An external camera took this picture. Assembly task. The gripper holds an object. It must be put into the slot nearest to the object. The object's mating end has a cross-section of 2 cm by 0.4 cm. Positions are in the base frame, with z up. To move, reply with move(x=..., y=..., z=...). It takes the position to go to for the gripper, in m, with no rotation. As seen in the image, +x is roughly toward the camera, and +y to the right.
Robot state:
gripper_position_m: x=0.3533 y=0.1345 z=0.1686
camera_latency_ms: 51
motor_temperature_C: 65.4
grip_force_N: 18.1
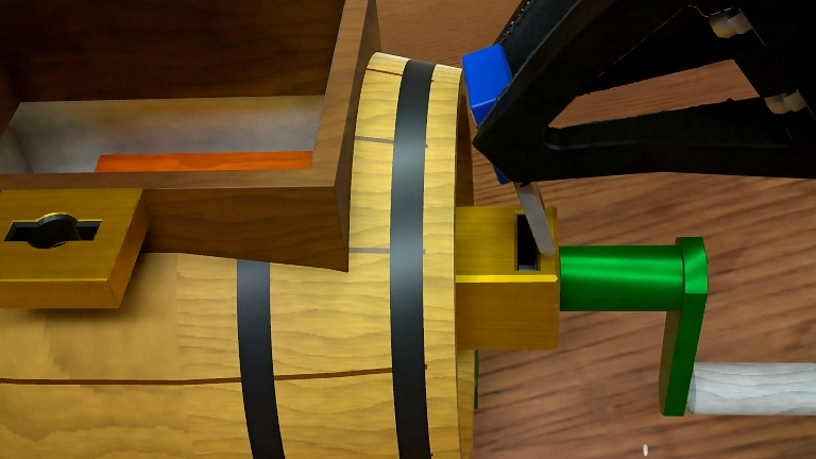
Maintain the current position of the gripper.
move(x=0.3533, y=0.1345, z=0.1686)
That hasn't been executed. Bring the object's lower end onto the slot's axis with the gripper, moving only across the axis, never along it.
move(x=0.3530, y=0.1300, z=0.1686)
